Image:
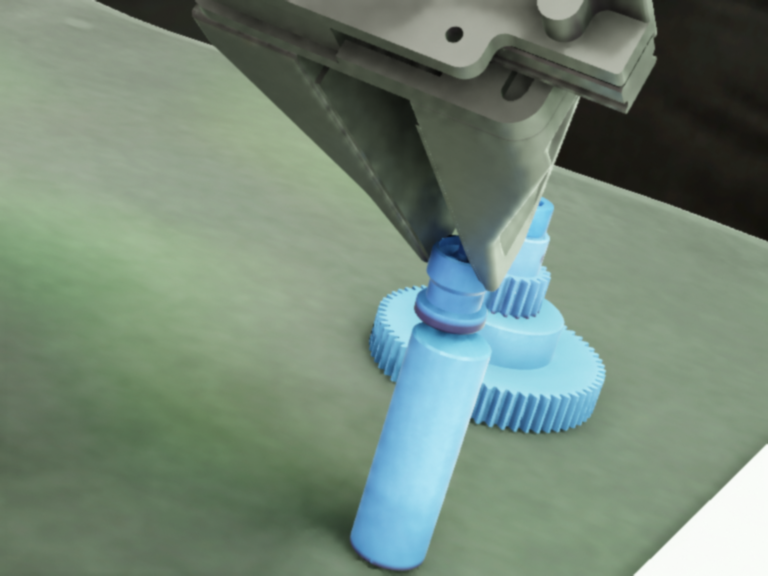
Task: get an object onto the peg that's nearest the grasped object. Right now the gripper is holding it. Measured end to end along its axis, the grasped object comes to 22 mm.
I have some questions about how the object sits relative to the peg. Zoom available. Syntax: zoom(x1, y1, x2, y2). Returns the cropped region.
zoom(370, 210, 550, 390)
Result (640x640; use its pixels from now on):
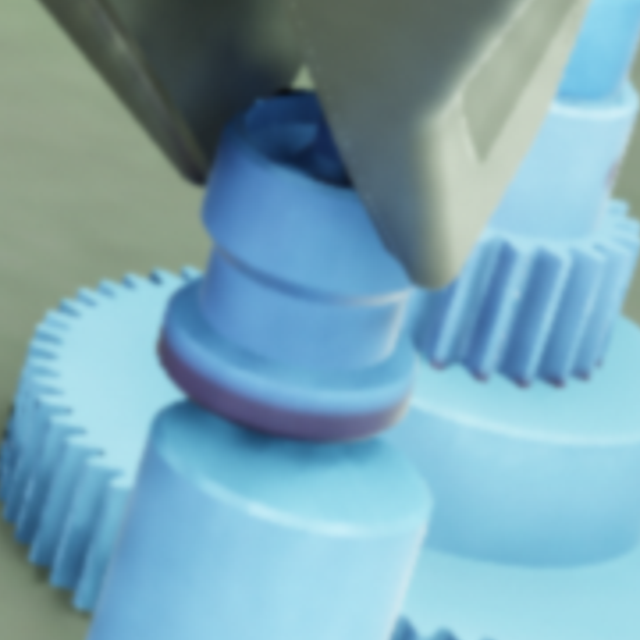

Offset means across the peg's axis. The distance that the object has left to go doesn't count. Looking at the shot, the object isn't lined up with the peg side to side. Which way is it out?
Left

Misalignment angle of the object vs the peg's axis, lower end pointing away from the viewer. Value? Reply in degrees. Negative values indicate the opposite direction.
3.8

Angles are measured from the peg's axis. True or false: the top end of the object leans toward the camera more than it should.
True

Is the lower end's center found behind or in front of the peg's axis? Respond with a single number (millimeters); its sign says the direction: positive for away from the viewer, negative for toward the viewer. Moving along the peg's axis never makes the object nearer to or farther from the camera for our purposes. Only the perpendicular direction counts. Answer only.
5.9

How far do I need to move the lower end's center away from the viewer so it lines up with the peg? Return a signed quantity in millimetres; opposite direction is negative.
-5.9

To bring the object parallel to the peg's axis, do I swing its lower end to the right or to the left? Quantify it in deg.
Left, 2.4°
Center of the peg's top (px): [294, 457]
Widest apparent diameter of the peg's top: 294 px
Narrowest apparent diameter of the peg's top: 115 px
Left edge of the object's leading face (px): [155, 347]
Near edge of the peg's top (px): [277, 514]
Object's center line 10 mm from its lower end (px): [322, 222]
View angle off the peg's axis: 66.8°
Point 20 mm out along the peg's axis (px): [398, 126]
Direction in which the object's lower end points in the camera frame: [-0.21, 0.88, 0.43]
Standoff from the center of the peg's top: 1.5 mm
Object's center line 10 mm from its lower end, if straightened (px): [331, 220]
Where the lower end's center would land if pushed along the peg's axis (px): [273, 406]
